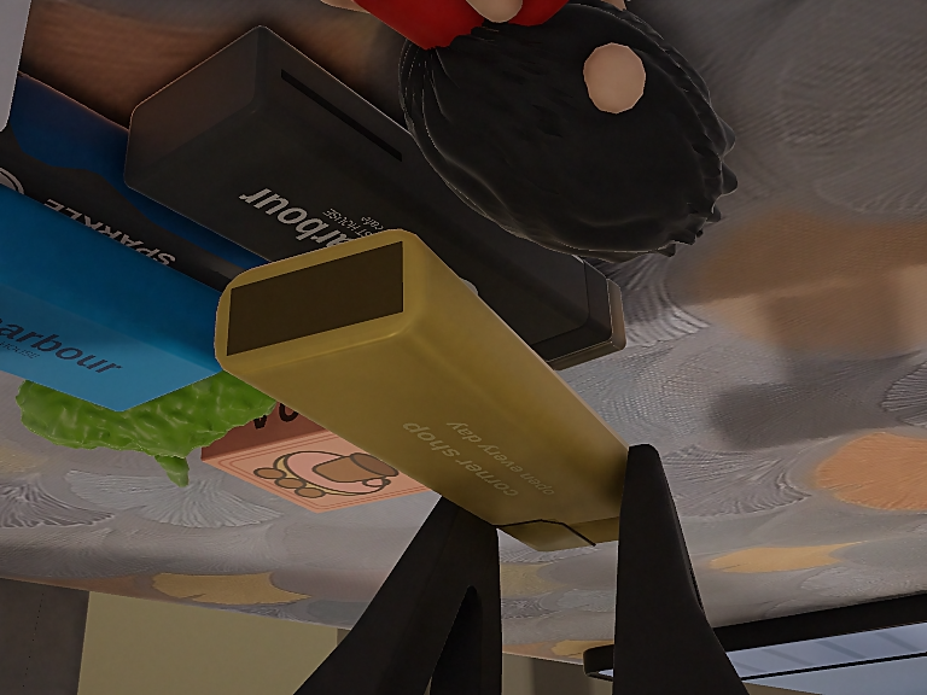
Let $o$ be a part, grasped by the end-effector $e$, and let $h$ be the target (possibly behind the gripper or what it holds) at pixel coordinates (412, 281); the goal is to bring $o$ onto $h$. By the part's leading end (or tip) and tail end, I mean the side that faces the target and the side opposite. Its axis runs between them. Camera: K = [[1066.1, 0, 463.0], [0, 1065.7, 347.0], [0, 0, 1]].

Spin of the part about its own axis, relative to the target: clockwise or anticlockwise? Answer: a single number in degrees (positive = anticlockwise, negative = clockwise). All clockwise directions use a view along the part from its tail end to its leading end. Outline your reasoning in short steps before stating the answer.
Across its leading end, its midline runs from [410, 402] to [563, 369]
Matched to the target, that would run from [420, 407] to [555, 363]
So it's rolled about 12° clockwise
=> -12
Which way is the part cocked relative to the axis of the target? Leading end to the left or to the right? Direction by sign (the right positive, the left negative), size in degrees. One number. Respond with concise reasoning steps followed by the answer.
Leading end at [484, 386]
10 mm back along its center line: [488, 461]
If it were straight, that would be at [488, 460]
The difference has a component of 0.4 px to the left
At about 8.09 px/mm, that's 0.4 / 8.09 = 0.0 mm
Its tail end leans asin(0.0 / 10) = 0° that way
=> 0
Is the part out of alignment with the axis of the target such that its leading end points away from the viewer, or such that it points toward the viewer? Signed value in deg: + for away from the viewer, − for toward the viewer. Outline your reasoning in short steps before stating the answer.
If it were straight, the part would be seen about 66° from end-on
It's seen about 67° from end-on
Its tail end leans 67 - 66 = 1° away from the viewer, so its leading end points toward the viewer
=> -1
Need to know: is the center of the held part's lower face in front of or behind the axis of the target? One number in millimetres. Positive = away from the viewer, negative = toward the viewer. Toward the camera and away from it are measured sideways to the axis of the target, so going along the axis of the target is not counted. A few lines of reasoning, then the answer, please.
Leading end at [484, 386], target at [412, 281]
Gap along the axis ≈ 17.8 mm
Pushed straight on, it lands at [478, 266]
Its miss has a component of 13.5 px toward the viewer
Scale that way ≈ 3.69 px/mm
Offset = 13.5 / 3.69 = 3.7 mm
=> -3.7
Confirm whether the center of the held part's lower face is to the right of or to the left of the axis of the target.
right
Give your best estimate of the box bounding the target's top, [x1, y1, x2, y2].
[136, 108, 617, 384]
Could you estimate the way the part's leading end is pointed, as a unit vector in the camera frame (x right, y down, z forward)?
[-0.03, -0.90, 0.42]
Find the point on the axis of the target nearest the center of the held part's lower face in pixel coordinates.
[414, 400]
